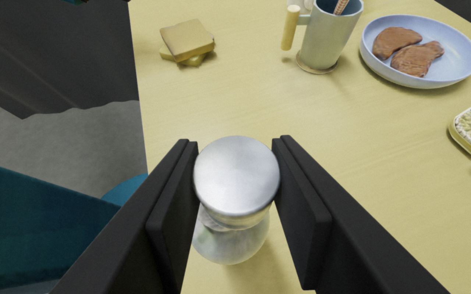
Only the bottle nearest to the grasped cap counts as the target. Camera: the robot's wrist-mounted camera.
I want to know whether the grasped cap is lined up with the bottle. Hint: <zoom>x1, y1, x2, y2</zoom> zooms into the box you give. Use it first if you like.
<zoom>140, 120, 300, 280</zoom>
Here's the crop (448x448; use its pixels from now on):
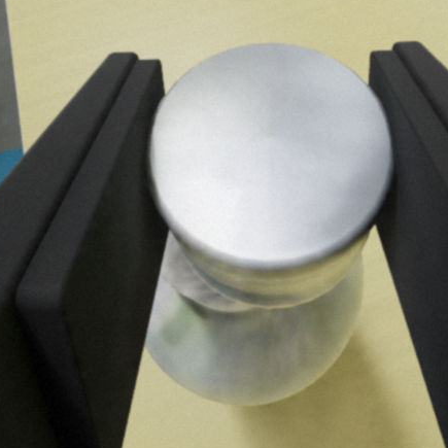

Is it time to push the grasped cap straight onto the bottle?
Not yet. Swing the grasped cap's upper end 6° down in the image, pivoting on its lower end. Shift the grasped cap 9 mm left and 1 mm up in the image. Then guide it straight on.

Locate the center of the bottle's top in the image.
(220, 220)

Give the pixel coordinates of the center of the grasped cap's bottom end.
(271, 205)

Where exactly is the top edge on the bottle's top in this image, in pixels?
(223, 147)

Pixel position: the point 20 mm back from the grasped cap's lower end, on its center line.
(269, 146)

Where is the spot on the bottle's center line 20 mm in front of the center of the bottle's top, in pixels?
(204, 189)

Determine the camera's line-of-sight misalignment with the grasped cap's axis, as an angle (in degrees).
20°

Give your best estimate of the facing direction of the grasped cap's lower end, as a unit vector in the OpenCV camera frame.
[0.02, 0.55, 0.83]

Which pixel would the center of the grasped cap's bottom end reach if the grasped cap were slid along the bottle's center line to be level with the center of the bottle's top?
(274, 227)

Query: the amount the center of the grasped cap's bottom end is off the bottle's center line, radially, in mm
10 mm
